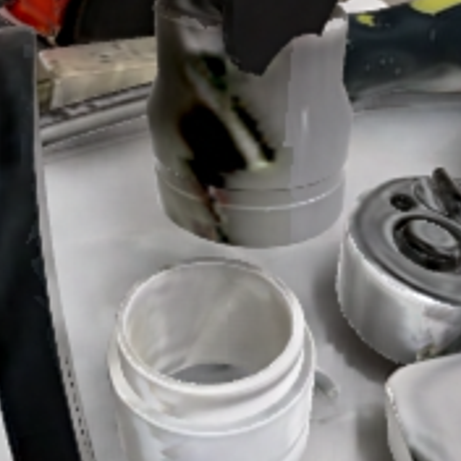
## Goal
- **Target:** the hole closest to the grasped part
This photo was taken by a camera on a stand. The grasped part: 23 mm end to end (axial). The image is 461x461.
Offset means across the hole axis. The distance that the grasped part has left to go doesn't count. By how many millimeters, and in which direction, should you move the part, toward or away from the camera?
2.7 mm toward the camera

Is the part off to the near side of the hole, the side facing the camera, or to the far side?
far

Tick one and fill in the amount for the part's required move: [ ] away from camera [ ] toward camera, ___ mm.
Toward camera, 2.7 mm

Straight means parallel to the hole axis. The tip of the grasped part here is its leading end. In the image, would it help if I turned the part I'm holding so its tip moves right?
No

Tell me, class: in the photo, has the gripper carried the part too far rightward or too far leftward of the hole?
It has carried it too far rightward.

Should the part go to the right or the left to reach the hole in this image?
The left
